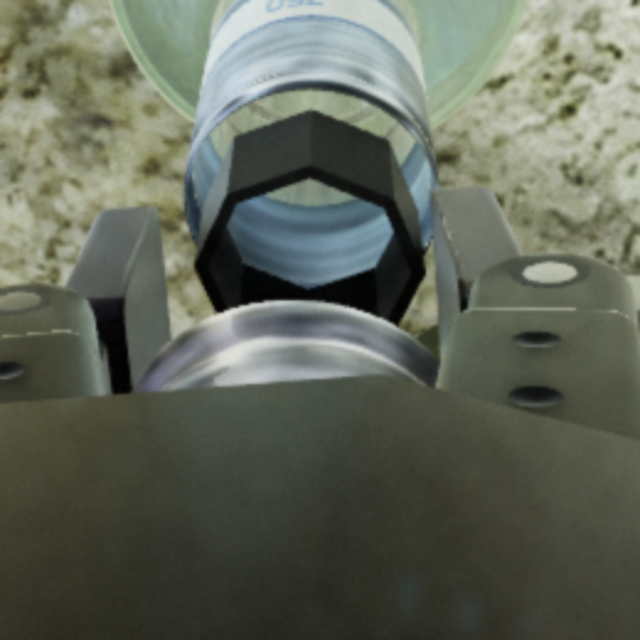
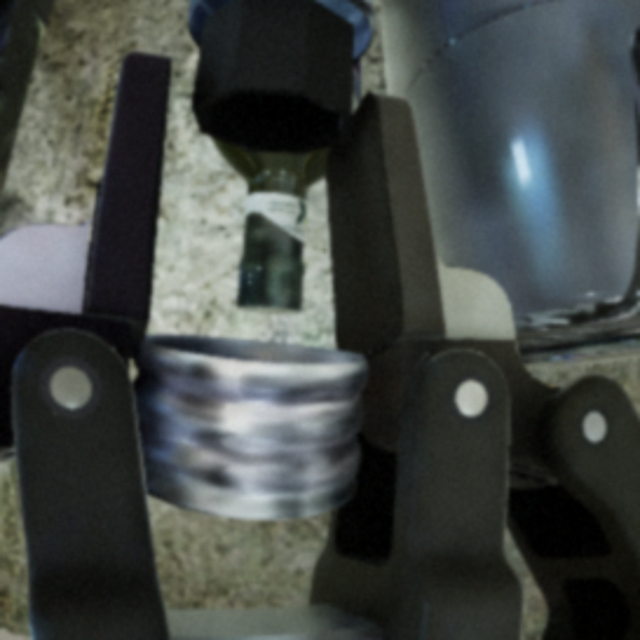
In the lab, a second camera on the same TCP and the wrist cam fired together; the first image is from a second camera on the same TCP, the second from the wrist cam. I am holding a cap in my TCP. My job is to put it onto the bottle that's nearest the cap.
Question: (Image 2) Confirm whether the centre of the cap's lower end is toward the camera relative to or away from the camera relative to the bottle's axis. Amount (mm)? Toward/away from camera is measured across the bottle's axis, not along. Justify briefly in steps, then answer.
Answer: Image 2: leading end at [252, 348], bottle at [272, 124]
Image 1: leading end at [295, 430], bottle at [309, 269]
Let g be the gap along the axis, d the offset away from image 2's camera, and s the offset to the right in image 2
s ≈ -0.3 mm
In image 2 it looks 28.7 mm out along the axis: 0.92 g + 0.4 d = 28.7
In image 1 it looks 14.0 mm out along the axis: 0.48 g + 0.83 d - 0.27 s = 14.0
Solving: g = 31.9 mm, d = -1.7 mm
Answer: toward, 1.7 mm

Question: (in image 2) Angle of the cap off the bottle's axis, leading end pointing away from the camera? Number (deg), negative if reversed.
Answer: -8

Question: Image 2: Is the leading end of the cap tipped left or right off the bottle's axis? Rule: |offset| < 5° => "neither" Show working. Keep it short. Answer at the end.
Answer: Leading end at [252, 348]
10 mm back along its center line: [245, 423]
If it were straight, that would be at [246, 425]
The difference has a component of 1.1 px left
At about 8.01 px/mm, that's 1.1 / 8.01 = 0.1 mm
Its tail end leans asin(0.1 / 10) = 1° that way, so its leading end points right
Answer: neither
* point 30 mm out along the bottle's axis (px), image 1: [305, 433]
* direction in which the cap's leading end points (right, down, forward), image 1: [0.09, -0.48, 0.87]
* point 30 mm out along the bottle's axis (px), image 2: [255, 333]
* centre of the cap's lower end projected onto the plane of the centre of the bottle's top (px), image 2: [271, 119]
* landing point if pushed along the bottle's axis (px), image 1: [300, 254]

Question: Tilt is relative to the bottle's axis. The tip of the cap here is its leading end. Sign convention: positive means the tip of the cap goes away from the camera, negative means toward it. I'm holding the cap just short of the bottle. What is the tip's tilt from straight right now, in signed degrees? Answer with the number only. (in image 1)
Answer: -8

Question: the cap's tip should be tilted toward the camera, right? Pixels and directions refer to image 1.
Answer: no
